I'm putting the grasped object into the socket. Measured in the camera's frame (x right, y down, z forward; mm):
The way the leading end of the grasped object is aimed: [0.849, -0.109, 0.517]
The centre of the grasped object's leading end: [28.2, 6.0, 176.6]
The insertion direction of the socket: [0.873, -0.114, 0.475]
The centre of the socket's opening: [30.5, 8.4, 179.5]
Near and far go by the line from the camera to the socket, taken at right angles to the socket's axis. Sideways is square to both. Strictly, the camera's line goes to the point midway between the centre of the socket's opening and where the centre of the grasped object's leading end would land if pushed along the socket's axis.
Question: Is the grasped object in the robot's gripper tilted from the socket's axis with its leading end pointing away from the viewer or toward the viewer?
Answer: Away
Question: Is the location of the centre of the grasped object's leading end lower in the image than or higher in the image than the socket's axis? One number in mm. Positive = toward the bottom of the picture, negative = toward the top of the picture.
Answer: -2.5
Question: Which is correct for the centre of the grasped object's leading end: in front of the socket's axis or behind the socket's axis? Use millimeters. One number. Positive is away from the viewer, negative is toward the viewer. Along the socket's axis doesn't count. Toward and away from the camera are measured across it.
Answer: -1.8
